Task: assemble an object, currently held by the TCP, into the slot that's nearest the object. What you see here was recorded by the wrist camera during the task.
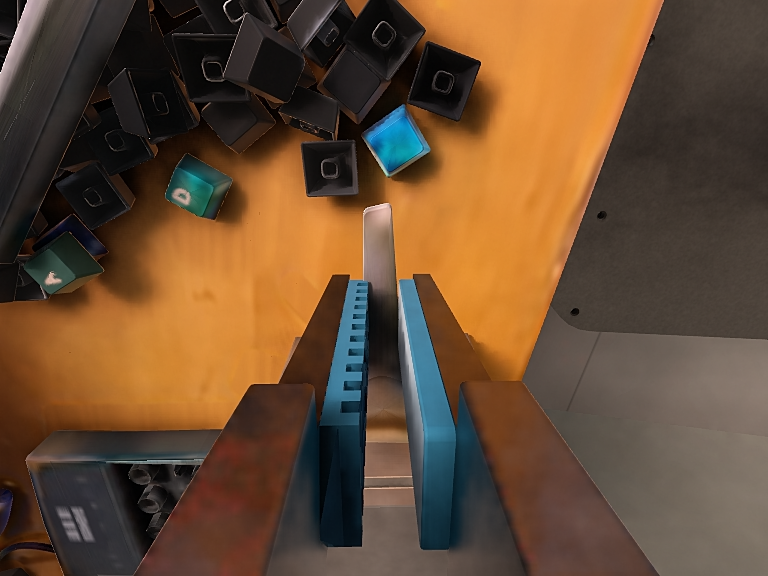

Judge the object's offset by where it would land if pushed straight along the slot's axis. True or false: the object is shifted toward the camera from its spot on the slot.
False
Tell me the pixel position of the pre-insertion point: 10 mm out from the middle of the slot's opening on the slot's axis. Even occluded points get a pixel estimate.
[384, 453]
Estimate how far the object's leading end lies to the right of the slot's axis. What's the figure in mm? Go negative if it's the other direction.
0
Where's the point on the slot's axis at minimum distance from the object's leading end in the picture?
[383, 446]
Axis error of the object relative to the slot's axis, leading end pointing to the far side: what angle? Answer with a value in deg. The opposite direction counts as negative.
1
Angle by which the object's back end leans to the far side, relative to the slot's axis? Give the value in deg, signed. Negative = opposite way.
-1
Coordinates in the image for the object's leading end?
[385, 441]
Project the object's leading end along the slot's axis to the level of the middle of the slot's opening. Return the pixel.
[386, 477]
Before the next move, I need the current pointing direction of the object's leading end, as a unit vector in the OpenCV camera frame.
[0.01, 0.90, 0.43]
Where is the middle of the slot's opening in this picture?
[385, 482]
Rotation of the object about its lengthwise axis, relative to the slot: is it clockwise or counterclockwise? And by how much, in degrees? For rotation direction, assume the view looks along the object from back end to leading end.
1° counterclockwise
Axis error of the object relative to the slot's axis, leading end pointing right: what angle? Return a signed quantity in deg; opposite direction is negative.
-1
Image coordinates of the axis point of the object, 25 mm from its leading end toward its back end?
[383, 358]
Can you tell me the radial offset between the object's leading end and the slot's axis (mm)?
2
